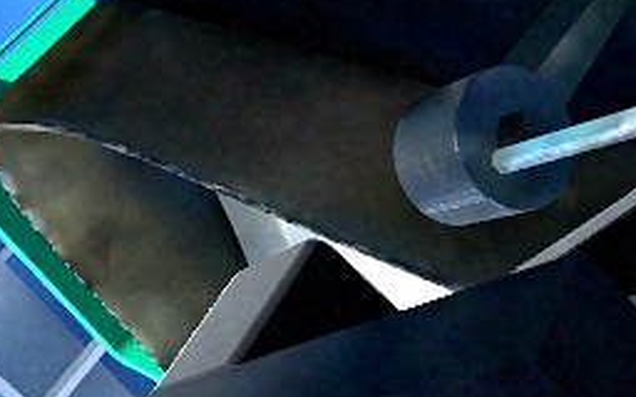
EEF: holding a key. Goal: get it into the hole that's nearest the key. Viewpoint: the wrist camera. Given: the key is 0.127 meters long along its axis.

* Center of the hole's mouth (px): (517,137)
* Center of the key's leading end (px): (502,161)
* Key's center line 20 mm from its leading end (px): (567,142)
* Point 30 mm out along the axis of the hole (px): (615,106)
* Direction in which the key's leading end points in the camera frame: [-0.53, 0.17, 0.83]
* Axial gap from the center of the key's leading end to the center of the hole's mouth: 1.3 mm
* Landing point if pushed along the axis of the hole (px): (498,162)
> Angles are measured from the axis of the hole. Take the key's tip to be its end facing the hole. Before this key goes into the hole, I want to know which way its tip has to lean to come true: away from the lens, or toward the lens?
Away from the lens
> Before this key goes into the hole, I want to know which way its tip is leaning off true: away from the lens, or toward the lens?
Toward the lens
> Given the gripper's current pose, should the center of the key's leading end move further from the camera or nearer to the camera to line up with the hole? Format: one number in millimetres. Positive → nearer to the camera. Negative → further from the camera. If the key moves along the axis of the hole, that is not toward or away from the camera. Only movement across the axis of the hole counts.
-6.4
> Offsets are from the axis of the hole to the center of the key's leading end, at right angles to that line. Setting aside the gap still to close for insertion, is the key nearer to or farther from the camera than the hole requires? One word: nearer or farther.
nearer
